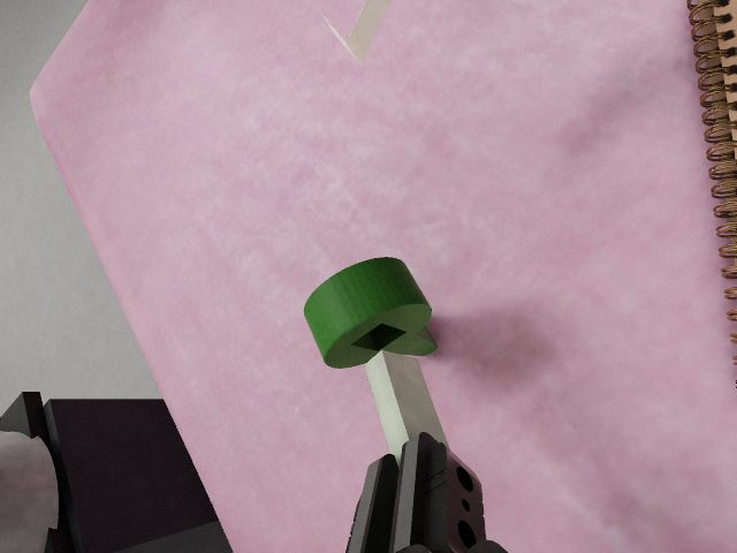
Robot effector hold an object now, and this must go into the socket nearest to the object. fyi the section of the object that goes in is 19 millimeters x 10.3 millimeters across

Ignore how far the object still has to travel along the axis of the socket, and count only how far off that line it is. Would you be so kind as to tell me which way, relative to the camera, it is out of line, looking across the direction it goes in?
Toward the camera

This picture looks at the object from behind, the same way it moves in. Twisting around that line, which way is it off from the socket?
Counterclockwise.

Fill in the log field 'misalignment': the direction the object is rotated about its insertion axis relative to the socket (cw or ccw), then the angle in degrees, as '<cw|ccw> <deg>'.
ccw 14

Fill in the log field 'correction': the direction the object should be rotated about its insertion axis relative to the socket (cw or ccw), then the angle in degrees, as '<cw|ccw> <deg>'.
cw 14

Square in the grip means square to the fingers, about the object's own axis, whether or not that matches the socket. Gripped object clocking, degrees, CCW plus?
+5°

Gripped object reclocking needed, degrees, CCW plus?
-5°

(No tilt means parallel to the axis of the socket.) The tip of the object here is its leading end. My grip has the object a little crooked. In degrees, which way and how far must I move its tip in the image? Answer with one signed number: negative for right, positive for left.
6°

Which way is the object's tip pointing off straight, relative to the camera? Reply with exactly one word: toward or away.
away

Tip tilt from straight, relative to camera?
12° away from the camera.
